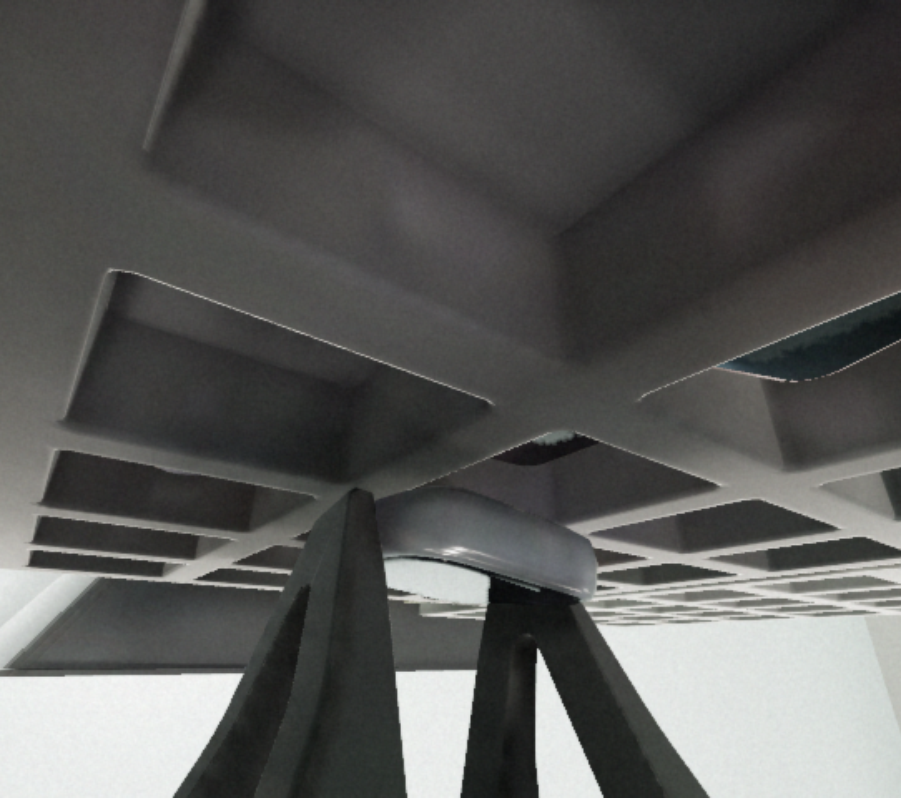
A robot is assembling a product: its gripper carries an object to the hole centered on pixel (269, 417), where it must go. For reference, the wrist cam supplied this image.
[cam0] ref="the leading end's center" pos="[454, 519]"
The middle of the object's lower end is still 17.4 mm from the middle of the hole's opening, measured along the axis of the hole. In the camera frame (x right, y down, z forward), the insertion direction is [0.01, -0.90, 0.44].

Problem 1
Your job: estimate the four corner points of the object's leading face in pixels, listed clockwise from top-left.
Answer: [326, 508], [441, 470], [604, 533], [462, 549]
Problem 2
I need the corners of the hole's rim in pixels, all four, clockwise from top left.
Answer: [102, 263], [500, 407], [343, 484], [59, 425]
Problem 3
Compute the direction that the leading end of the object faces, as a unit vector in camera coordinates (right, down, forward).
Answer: [0.16, -0.88, 0.45]
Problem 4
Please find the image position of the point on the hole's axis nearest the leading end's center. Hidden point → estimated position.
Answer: [253, 510]
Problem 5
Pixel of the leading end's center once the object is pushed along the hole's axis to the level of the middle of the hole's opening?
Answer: [454, 430]
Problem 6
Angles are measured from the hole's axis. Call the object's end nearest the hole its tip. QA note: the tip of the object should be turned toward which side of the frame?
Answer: Left
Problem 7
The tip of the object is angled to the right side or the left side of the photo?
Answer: It is angled to the right side.
